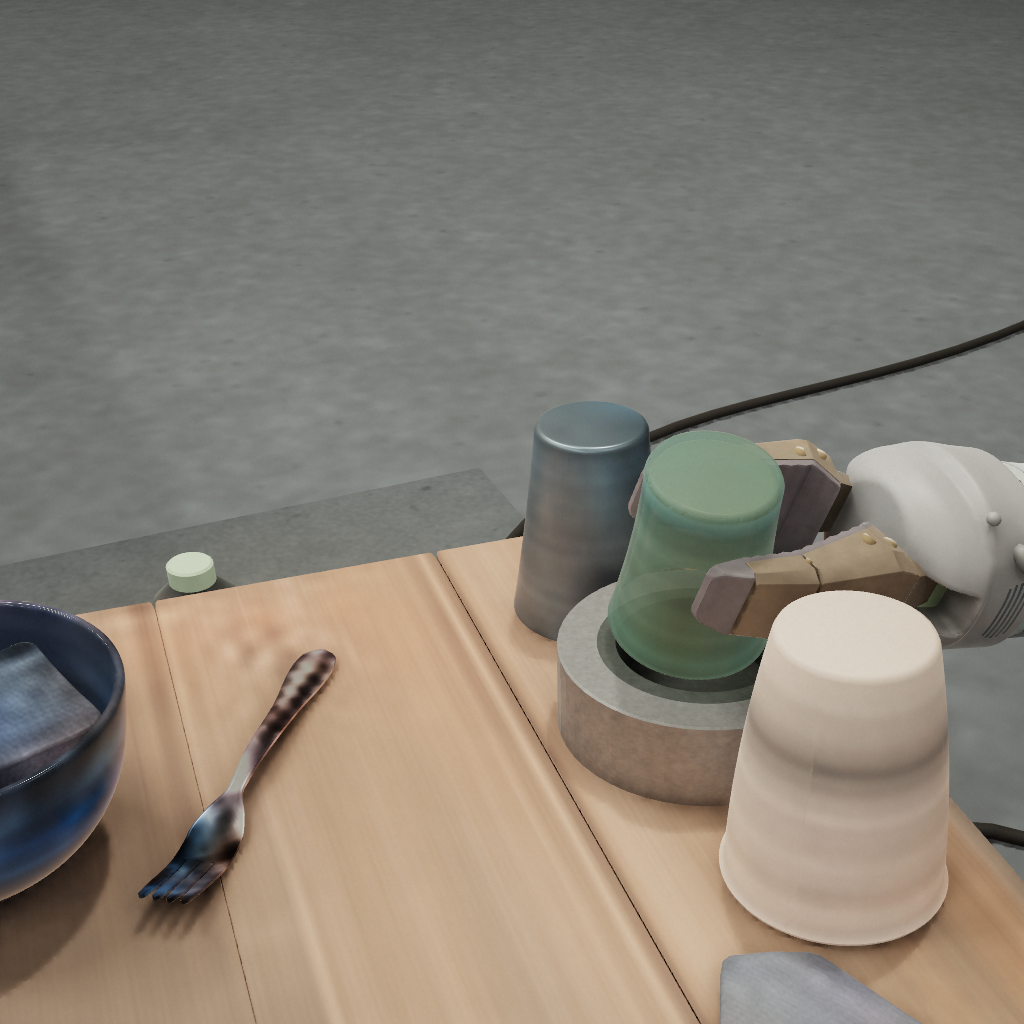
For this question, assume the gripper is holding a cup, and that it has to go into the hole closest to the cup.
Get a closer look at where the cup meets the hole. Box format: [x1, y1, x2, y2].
[470, 370, 870, 770]
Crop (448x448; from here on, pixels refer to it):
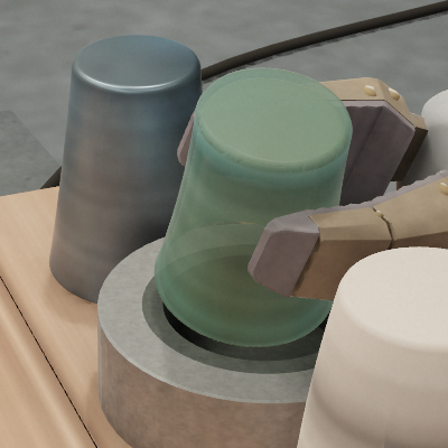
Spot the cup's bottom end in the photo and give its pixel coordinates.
(243, 281)
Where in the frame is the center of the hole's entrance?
(258, 305)
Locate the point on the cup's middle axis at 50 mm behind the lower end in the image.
(261, 186)
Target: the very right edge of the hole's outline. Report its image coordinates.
(354, 310)
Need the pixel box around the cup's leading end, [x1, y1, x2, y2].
[154, 218, 333, 348]
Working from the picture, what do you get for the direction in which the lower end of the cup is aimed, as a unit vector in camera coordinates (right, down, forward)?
[-0.06, 0.74, 0.67]
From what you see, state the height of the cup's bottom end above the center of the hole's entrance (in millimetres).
9.5 mm
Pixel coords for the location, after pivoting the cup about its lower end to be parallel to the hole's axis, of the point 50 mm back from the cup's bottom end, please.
(248, 168)
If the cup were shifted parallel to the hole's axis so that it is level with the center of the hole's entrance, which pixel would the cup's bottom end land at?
(243, 301)
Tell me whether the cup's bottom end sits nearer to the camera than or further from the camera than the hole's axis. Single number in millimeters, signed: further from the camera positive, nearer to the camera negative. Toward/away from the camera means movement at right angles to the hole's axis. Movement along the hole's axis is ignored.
+2.1
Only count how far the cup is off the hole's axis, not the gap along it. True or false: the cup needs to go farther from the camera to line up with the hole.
False
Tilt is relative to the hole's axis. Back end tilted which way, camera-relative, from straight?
Toward the camera.
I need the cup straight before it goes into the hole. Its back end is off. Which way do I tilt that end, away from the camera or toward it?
Away from the camera.
